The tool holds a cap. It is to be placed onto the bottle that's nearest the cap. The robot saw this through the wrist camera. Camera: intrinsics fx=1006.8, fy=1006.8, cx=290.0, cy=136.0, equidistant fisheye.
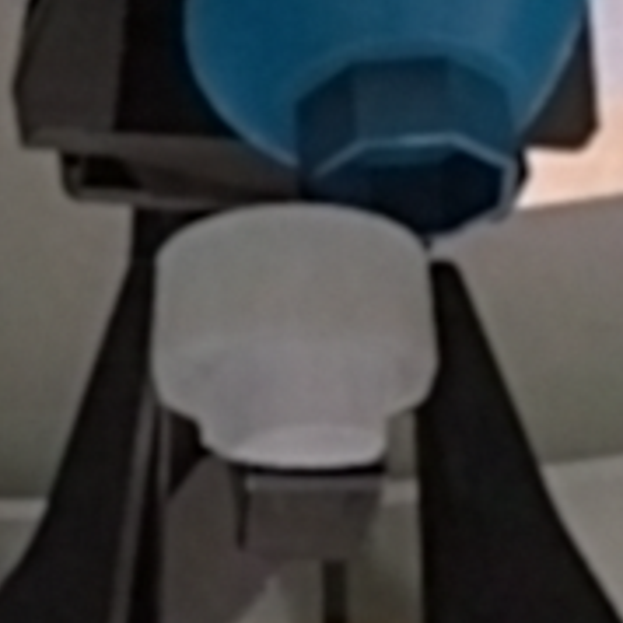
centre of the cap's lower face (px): [292, 273]
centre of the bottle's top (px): [408, 195]
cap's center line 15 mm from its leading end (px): [294, 394]
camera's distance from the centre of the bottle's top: 11.6 cm
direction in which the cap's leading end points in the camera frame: [-0.01, -0.83, 0.56]
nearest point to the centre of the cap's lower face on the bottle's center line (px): [412, 244]
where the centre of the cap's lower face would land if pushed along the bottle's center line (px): [291, 225]
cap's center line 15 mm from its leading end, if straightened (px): [294, 395]
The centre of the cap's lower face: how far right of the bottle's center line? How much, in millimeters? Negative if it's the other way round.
-13.9
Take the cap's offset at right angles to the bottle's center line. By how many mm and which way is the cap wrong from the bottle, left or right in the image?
13.9 mm left
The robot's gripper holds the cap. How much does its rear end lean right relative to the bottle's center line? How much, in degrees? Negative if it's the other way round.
0
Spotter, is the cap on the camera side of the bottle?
No
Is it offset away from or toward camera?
Away
